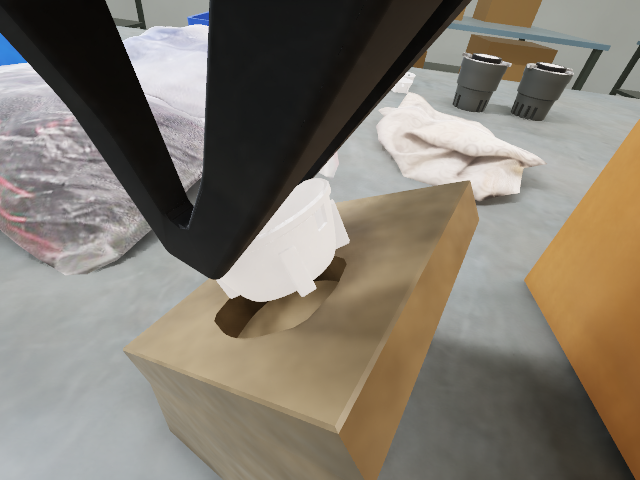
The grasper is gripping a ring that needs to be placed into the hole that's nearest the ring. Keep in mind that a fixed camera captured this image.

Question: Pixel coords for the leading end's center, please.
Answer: (289, 268)
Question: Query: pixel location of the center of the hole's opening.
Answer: (280, 289)
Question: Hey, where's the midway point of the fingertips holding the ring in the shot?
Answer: (244, 217)
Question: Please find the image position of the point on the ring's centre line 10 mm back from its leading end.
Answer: (272, 238)
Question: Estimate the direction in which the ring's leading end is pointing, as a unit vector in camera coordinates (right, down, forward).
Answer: [0.42, 0.83, 0.37]
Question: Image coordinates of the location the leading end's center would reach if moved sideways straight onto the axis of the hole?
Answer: (274, 279)
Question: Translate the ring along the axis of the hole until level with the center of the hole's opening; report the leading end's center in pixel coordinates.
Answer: (294, 278)
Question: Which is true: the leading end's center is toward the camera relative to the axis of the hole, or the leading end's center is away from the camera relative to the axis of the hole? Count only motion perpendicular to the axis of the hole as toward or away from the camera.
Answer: away
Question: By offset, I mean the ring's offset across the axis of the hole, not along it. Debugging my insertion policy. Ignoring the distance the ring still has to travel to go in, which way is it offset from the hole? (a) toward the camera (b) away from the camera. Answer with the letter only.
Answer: b
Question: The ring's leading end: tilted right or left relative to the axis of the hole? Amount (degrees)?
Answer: right, 2°
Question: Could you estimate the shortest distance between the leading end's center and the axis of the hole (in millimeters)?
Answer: 5.3 mm
